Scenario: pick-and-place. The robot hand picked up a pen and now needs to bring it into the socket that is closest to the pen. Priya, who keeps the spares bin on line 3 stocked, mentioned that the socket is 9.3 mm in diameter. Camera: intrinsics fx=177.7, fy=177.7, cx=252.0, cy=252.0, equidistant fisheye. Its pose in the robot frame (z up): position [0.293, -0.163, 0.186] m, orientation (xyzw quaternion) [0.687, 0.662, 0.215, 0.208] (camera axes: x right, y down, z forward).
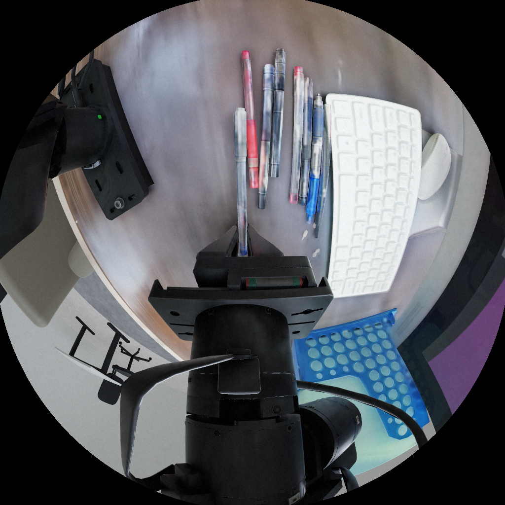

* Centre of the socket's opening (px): (242, 254)
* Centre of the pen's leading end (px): (243, 253)
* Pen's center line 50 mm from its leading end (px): (242, 210)
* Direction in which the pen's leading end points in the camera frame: [0.00, 0.80, 0.60]
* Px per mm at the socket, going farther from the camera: 0.5
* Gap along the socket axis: 3 mm
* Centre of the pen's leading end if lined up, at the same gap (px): (242, 252)
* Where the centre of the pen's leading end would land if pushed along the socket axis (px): (243, 256)
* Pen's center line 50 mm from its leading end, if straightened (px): (242, 209)

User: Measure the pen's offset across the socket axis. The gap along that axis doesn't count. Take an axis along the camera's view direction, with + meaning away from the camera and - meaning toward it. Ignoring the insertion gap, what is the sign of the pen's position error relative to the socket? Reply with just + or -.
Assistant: -

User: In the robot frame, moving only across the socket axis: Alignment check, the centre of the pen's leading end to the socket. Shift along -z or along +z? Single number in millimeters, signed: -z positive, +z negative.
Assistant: 3

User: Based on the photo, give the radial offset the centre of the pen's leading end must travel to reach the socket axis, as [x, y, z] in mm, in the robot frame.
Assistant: [-0.1, -1.9, -3.1]

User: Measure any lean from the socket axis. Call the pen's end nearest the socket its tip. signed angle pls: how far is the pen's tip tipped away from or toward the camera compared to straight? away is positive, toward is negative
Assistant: +2.0°

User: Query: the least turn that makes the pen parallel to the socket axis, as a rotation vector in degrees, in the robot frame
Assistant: [0, -2, 0]
